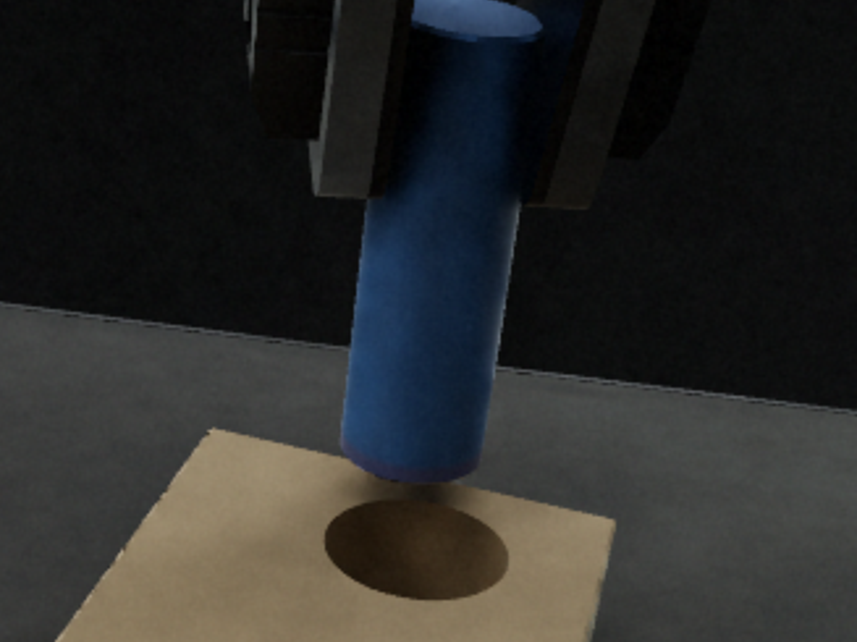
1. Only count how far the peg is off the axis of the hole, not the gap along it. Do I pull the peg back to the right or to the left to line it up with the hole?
right

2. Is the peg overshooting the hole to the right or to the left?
left

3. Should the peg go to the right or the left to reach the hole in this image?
The right

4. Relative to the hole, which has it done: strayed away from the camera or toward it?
away

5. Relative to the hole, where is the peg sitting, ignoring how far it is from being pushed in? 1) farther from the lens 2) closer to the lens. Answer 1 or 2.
1
